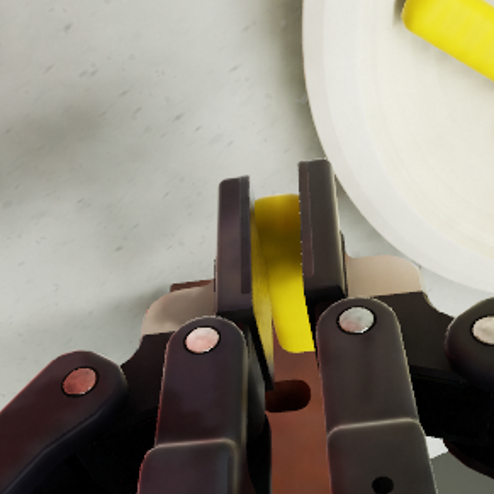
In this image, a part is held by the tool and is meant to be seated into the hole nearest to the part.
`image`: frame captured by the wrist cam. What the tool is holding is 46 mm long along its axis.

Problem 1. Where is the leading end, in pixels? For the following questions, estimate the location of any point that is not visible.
(305, 340)
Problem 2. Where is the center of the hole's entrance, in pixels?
(285, 395)
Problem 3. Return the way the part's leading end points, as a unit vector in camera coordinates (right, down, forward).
[0.14, 0.50, 0.86]
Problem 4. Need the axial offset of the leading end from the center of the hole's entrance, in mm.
17 mm
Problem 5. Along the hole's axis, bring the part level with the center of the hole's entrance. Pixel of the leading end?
(313, 384)
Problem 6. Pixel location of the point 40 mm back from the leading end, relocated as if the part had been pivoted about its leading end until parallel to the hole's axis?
(280, 206)
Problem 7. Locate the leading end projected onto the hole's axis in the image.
(275, 352)
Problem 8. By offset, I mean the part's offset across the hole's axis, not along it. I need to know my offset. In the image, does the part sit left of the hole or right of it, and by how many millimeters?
Right of it, 8 mm
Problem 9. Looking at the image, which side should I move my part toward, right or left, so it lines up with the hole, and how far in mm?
Left, 8 mm
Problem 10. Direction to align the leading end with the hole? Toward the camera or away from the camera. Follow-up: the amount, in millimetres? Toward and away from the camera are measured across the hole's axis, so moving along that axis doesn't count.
Toward, 2 mm
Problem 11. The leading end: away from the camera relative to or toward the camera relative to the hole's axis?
Away
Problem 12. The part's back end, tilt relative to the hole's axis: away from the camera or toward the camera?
Toward
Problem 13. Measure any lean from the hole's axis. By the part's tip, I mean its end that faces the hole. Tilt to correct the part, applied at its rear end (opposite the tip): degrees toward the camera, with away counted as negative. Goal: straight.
-8.5°
